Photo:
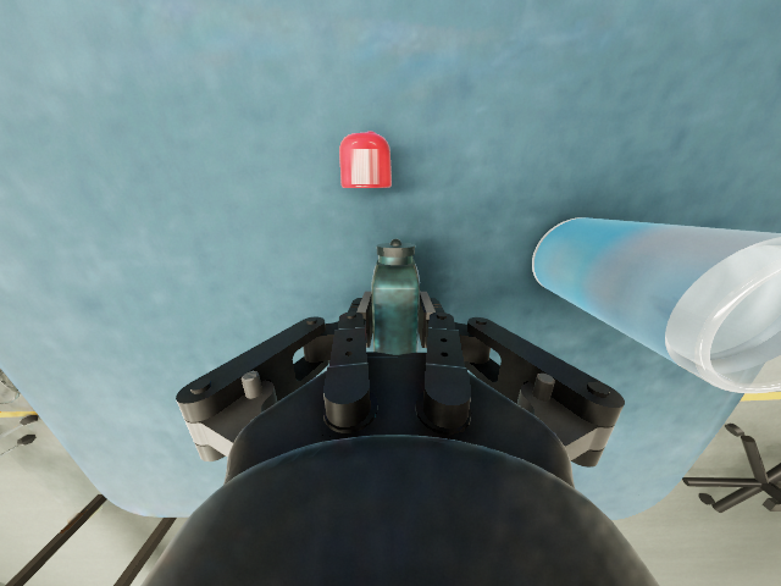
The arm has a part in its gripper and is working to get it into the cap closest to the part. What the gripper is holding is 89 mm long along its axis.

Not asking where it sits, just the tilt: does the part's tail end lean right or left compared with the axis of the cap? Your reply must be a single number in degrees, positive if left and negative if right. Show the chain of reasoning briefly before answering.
Leading end at (396, 238)
50 mm back along its center line: (395, 314)
If it were straight, that would be at (396, 311)
The difference has a component of 1.1 px left
At about 1.47 px/mm, that's 1.1 / 1.47 = 0.7 mm
Its tail end leans asin(0.7 / 50) = 1° that way, so its leading end points right
So: 1
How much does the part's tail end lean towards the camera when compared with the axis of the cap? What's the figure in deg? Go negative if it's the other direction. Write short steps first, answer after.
Leading end at (396, 238)
50 mm back along its center line: (395, 314)
If it were straight, that would be at (396, 311)
The difference has a component of 3.7 px towards the camera
At about 0.75 px/mm, that's 3.7 / 0.75 = 4.9 mm
Its tail end leans asin(4.9 / 50) = 6° that way, so its leading end points away from the camera
So: 6
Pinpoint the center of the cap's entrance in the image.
(366, 187)
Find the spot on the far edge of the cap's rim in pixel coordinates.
(368, 187)
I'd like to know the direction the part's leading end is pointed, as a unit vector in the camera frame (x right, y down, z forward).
[0.00, -0.94, -0.34]
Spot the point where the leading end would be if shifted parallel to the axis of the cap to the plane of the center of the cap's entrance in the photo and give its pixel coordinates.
(395, 187)
